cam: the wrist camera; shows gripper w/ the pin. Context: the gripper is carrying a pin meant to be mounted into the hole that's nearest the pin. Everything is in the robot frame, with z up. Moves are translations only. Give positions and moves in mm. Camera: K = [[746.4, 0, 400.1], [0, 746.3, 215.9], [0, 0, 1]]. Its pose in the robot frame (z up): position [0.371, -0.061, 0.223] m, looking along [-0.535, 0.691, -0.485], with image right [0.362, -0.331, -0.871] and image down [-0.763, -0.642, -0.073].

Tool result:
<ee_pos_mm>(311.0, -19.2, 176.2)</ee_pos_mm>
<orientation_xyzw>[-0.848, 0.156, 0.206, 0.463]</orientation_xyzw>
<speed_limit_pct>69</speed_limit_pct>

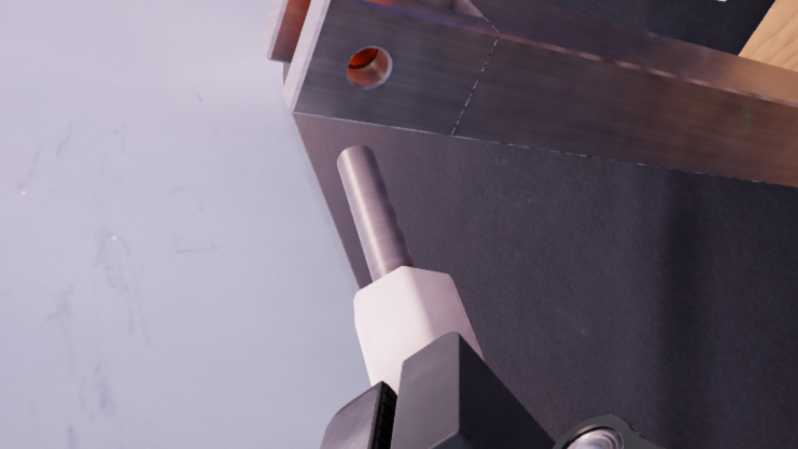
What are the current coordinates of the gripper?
(311.0, -19.2, 176.2)
